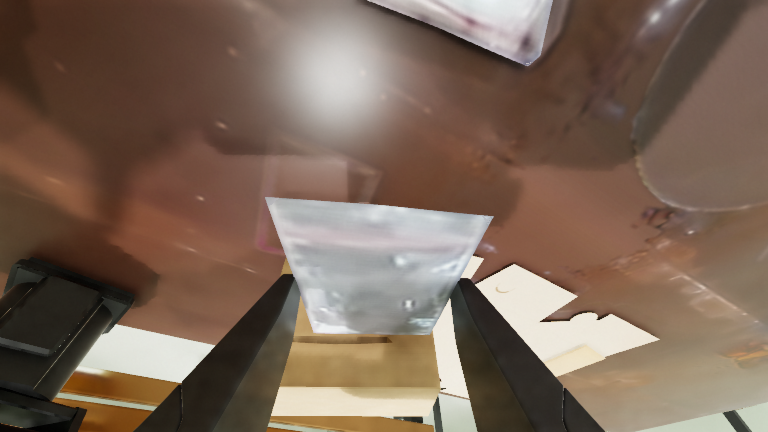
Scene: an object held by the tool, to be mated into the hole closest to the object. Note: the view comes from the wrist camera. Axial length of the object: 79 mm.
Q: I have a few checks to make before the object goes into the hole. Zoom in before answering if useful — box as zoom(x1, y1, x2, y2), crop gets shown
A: zoom(230, 72, 590, 432)
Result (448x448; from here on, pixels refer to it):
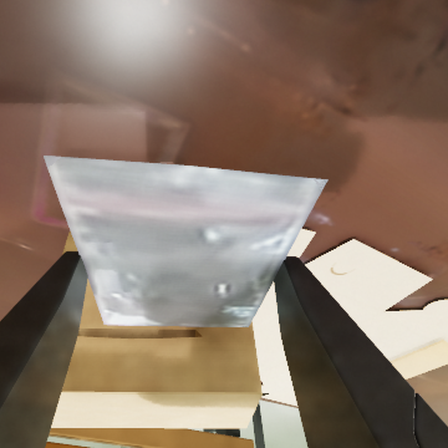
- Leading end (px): (177, 325)
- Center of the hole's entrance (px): (135, 333)
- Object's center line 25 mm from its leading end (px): (177, 293)
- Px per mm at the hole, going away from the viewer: 2.6
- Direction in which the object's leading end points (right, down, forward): [-0.04, 0.66, 0.75]
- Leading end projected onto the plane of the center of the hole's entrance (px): (176, 347)
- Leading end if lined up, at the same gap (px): (131, 311)
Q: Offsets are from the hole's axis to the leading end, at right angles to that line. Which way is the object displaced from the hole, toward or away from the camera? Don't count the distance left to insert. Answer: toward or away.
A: toward
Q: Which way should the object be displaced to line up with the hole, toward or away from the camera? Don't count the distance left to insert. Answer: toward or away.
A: away
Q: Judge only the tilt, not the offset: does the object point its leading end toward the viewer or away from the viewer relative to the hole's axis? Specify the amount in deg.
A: 7.2° away
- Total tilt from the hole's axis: 7.3°
